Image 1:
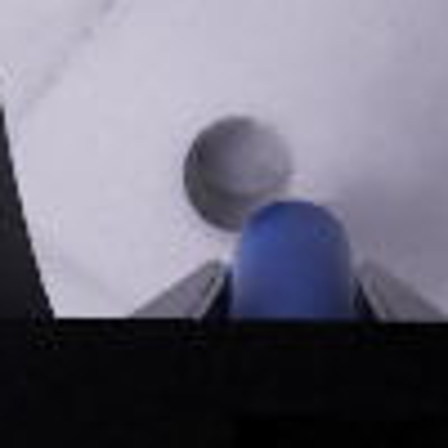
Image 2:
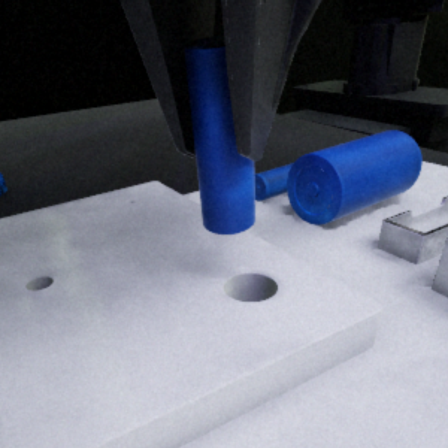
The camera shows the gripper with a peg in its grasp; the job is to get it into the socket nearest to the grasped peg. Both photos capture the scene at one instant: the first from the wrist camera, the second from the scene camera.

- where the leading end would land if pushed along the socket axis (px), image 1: [295, 199]
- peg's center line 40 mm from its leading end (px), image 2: [220, 80]
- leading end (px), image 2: [228, 222]
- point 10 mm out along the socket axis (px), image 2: [250, 258]
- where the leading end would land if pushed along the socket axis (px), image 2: [229, 276]
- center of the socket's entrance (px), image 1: [240, 175]
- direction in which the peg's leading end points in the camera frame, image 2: [0.13, 0.79, 0.60]
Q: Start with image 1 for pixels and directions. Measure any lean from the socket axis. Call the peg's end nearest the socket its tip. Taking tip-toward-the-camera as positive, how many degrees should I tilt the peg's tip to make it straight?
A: 5.6 degrees
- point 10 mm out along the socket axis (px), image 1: [236, 203]
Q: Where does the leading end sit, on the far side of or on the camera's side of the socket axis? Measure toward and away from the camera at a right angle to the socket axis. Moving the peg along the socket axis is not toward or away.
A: far side
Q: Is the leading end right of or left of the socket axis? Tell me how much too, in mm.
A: right, 8.5 mm
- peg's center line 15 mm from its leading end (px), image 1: [291, 306]
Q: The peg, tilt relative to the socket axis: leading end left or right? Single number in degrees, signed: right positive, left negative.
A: 0.0
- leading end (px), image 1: [292, 260]
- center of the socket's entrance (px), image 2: [250, 286]
